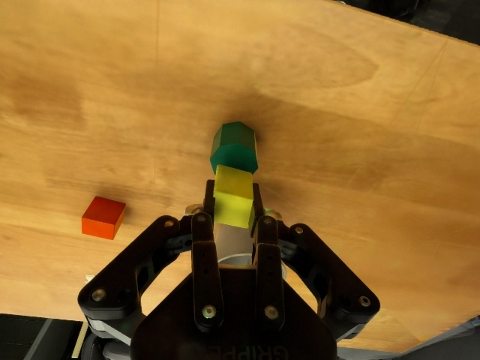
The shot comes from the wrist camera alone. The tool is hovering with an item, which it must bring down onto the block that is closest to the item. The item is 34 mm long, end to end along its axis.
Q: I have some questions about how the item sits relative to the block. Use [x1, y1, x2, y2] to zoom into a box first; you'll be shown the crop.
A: [170, 120, 300, 250]
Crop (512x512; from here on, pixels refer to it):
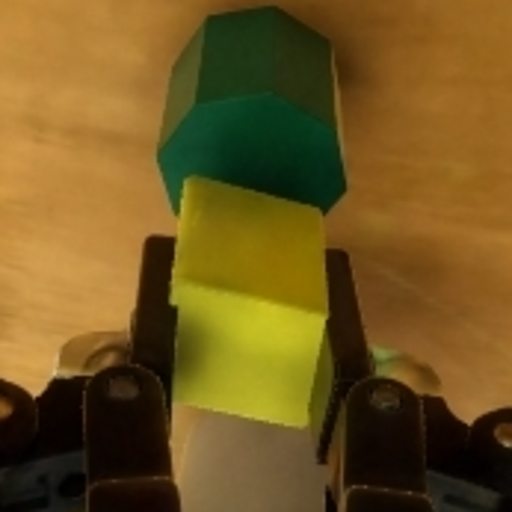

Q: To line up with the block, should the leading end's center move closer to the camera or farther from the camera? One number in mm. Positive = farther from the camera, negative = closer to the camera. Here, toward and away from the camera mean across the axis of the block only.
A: -11.8

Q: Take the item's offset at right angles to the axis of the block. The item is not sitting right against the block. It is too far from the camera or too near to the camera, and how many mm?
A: Too far from the camera, by 11.8 mm.

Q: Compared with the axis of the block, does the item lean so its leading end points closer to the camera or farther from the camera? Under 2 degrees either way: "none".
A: farther

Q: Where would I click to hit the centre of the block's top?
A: (252, 175)

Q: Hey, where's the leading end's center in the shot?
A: (248, 246)

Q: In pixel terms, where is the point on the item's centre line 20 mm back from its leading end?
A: (246, 309)

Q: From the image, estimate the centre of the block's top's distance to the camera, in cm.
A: 20.1 cm

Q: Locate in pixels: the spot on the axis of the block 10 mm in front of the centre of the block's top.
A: (251, 205)

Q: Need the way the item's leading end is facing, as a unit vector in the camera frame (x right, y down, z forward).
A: [-0.01, -0.59, 0.81]

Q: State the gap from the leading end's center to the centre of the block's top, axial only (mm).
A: 8.8

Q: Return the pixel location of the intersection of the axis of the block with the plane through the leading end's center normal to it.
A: (251, 201)

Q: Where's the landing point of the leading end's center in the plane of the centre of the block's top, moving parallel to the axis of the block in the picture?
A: (249, 220)
